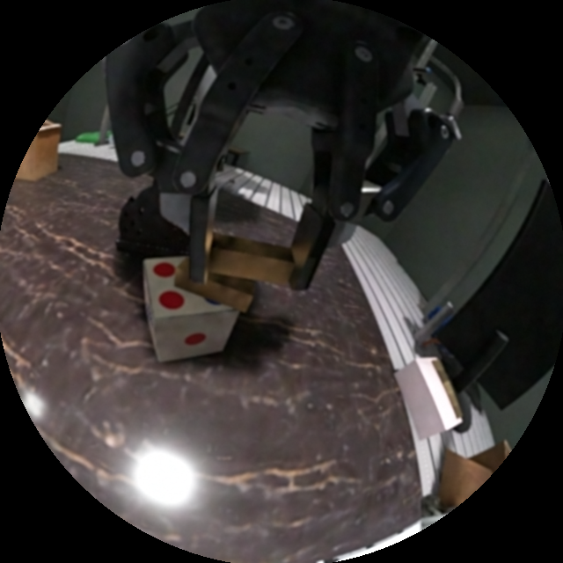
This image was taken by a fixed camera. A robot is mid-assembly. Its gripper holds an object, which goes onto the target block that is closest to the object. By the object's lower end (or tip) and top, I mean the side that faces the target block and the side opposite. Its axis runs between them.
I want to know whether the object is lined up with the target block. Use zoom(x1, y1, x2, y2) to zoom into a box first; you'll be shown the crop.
zoom(130, 170, 370, 410)
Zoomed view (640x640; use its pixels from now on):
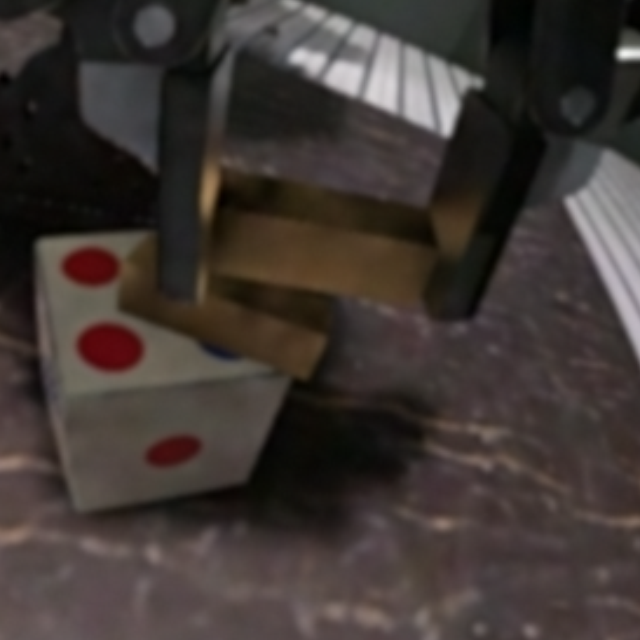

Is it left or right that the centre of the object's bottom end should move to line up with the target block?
left

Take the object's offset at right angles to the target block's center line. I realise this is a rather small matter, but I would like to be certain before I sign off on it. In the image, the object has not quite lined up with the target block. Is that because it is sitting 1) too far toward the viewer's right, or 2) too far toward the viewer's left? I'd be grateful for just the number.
1

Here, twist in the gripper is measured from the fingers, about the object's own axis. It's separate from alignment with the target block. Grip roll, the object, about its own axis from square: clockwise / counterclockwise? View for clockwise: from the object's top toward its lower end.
clockwise

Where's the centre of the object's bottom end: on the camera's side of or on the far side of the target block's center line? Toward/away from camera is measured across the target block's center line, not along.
camera's side

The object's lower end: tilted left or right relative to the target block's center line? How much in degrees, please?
9° right

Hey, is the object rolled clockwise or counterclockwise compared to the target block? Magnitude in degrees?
4° counterclockwise

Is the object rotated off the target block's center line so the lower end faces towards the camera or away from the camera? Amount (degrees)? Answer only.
6° away

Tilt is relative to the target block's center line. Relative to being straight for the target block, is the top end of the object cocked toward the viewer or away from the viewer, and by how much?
Toward the viewer, 6°
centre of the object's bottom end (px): (314, 268)
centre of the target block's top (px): (230, 281)
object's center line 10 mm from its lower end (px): (323, 227)
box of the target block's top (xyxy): [124, 234, 332, 332]
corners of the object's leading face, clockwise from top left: (217, 229), (416, 266), (419, 309), (201, 270)
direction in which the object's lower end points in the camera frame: [-0.26, 0.70, 0.66]
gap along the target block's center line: 14.4 mm
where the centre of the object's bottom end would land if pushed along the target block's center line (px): (292, 319)
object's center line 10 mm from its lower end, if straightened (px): (332, 227)
